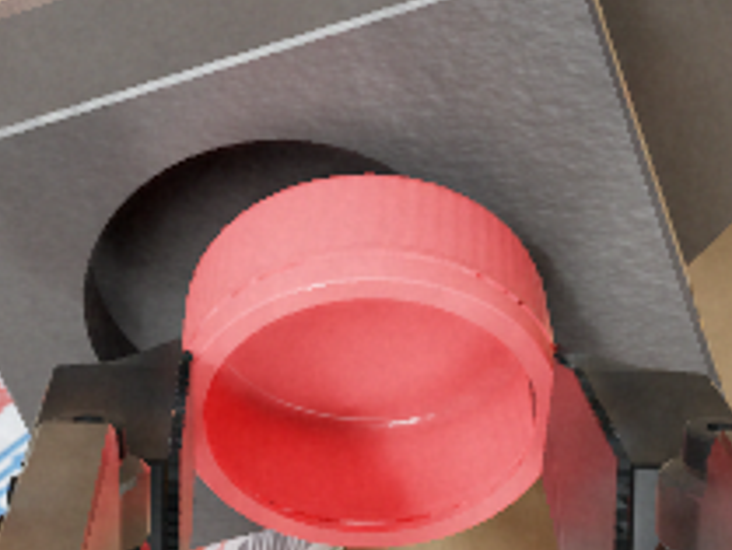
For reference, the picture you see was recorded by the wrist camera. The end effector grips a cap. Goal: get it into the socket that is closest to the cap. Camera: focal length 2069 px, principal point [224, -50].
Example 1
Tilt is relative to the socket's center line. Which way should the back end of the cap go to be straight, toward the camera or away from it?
Toward the camera, by 7°.
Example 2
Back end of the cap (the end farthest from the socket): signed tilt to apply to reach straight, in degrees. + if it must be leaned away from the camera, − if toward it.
-7°
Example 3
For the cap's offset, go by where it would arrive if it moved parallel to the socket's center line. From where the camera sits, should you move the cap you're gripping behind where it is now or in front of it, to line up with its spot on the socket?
Behind
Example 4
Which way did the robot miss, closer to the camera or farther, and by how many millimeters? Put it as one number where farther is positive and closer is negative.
-3 mm
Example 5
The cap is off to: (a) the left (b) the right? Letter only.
b
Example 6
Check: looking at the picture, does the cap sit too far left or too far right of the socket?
Too far right
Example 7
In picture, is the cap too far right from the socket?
Yes
